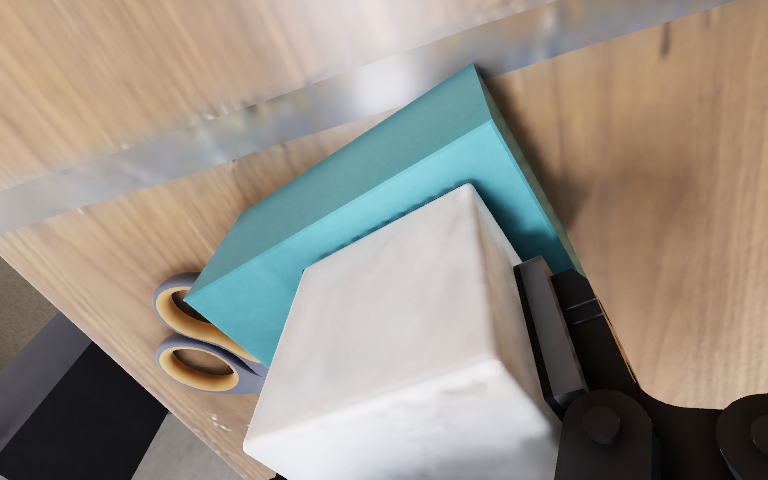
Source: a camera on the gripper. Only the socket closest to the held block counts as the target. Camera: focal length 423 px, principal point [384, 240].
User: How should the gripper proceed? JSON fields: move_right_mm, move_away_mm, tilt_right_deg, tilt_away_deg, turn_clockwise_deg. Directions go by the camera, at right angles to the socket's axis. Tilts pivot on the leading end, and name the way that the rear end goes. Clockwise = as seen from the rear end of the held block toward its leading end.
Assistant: {"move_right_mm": -0.2, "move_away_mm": 5.1, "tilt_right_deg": 0, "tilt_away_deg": -1, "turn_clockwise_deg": 0}
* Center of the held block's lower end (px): [431, 291]
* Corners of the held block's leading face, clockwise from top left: [303, 267], [470, 178], [557, 314], [405, 368]
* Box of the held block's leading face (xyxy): [303, 178, 557, 368]
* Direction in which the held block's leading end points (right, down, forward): [0.08, -0.60, 0.79]
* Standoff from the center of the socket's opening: 3 mm
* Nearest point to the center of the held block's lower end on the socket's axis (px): [431, 303]
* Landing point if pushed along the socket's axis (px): [431, 283]
